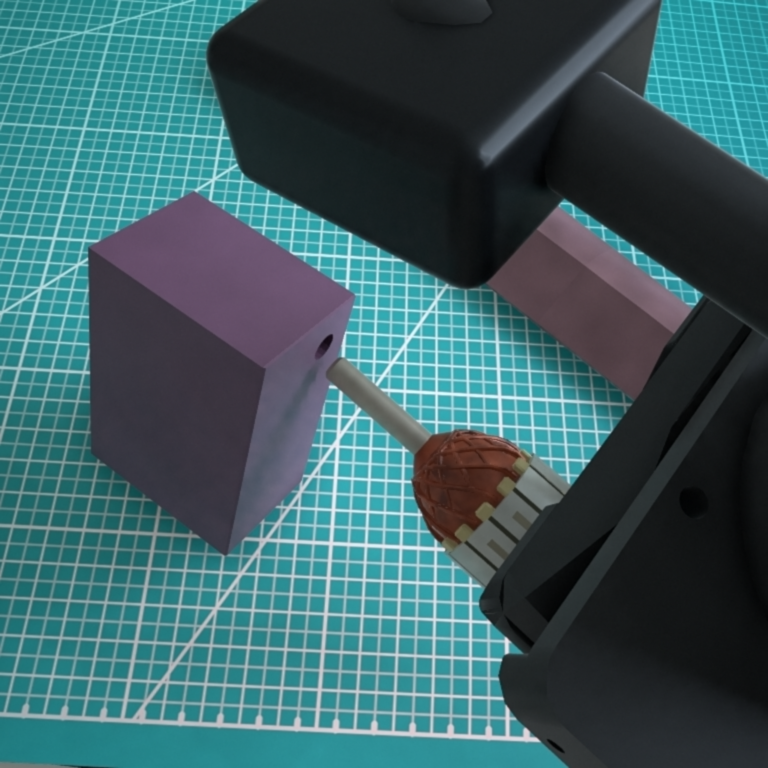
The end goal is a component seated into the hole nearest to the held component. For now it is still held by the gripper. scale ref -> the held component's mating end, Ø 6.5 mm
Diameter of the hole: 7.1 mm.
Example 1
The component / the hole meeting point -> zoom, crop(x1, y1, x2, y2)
crop(260, 290, 460, 490)
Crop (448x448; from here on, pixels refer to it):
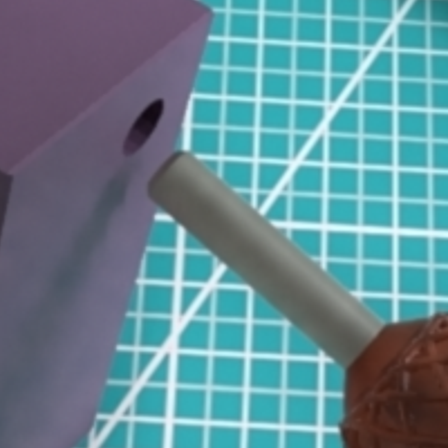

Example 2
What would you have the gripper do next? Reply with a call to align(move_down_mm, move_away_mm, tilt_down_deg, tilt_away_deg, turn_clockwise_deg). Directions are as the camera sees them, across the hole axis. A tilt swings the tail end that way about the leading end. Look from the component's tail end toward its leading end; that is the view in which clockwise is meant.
align(-2.4, -2.2, -8, -10, 0)

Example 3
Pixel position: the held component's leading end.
(162, 168)

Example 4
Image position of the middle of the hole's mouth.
(143, 127)

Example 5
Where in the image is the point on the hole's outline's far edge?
(152, 133)

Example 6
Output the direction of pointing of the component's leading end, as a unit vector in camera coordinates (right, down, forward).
[-0.75, -0.66, 0.05]

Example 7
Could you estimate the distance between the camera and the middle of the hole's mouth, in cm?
19.6 cm

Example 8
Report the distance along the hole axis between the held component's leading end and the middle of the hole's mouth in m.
0.0035 m

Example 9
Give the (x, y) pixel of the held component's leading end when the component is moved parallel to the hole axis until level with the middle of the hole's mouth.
(136, 150)

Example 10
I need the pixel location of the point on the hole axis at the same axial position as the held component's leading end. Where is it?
(170, 145)
